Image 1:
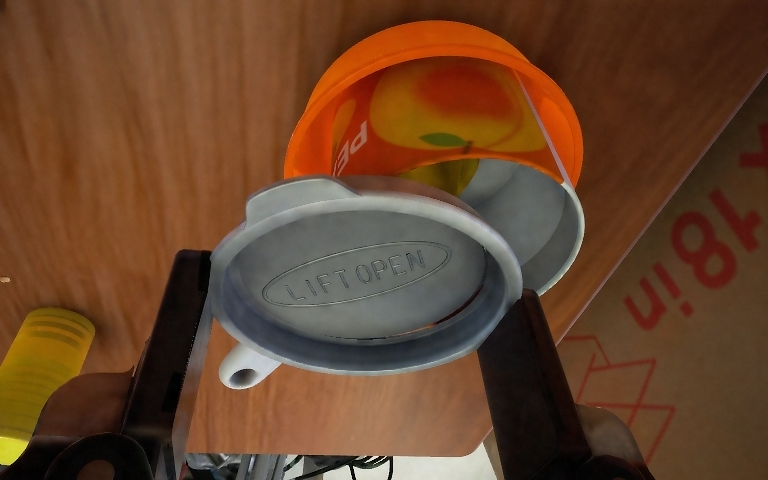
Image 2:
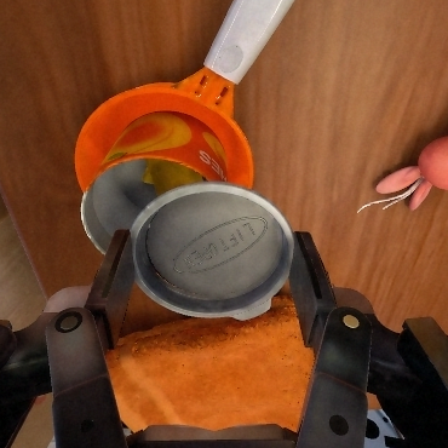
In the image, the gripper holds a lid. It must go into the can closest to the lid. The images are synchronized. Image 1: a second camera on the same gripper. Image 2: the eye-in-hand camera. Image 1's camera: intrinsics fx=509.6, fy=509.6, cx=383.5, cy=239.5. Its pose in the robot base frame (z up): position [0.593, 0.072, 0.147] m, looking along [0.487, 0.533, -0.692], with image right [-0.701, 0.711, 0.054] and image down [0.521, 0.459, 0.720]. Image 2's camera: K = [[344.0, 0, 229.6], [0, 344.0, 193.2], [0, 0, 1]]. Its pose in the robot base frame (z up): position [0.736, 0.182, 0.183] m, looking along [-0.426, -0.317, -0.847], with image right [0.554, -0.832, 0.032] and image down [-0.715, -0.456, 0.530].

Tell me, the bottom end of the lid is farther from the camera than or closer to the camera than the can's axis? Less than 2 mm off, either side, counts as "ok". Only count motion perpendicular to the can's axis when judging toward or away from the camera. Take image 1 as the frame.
closer

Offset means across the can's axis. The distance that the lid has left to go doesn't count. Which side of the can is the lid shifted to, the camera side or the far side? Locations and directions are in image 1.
The camera side, 10.9 mm.

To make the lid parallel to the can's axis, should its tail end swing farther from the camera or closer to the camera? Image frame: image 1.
closer

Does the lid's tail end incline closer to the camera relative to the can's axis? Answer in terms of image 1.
no

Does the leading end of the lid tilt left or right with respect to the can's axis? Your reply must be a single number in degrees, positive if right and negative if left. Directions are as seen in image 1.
+1

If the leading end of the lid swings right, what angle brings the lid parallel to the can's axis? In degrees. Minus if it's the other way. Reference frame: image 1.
-1

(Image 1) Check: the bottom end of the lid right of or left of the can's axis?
left

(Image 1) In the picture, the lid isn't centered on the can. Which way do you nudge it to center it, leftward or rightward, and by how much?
Rightward, 22.1 mm
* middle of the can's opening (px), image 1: (455, 255)
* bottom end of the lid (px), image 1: (364, 272)
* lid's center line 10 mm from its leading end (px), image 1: (364, 310)
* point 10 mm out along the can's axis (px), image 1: (461, 285)
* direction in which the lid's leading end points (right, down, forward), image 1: [-0.04, -0.76, 0.65]
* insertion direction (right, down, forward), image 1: [-0.05, -0.72, 0.69]
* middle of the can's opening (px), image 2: (156, 222)
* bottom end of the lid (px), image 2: (212, 244)
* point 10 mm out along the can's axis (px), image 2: (153, 236)
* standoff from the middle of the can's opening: 11.5 mm
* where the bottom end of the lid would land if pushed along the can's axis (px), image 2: (212, 227)
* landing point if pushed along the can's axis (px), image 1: (363, 236)
